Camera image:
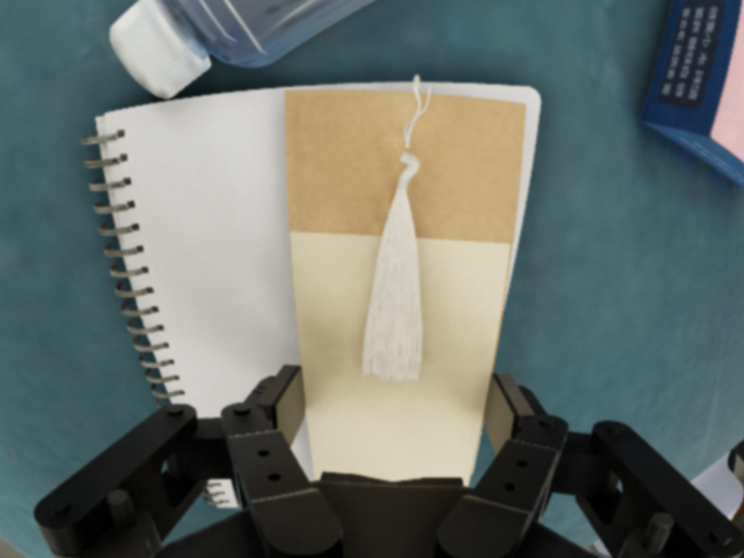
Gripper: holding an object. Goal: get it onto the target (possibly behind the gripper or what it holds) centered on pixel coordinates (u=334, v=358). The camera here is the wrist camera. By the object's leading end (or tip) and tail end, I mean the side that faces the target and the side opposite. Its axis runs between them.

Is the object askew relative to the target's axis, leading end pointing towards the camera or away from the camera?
Away
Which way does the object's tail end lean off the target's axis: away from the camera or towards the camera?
Towards
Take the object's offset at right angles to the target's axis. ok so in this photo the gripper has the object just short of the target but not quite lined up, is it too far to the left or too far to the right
too far to the right
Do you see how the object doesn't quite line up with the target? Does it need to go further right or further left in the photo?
It needs to go further left.
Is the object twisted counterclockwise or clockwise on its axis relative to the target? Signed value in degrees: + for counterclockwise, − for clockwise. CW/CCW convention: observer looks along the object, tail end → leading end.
-1
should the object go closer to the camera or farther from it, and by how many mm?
closer to the camera, 2.6 mm
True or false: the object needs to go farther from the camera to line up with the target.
False
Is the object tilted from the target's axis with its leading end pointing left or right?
Right
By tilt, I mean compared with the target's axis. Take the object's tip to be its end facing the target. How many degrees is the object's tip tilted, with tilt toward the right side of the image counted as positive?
12°
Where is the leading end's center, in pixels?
[395, 391]
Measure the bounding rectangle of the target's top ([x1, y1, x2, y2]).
[102, 88, 539, 507]
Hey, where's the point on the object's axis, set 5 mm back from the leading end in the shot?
[395, 400]
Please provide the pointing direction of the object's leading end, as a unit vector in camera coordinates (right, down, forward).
[0.05, -0.37, 0.93]
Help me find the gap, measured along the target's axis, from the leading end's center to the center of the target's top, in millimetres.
23.1
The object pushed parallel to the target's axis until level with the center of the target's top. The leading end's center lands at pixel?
[385, 355]
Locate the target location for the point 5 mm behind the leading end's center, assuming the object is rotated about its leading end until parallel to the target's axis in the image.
[397, 400]
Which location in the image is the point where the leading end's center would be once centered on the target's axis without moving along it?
[337, 396]
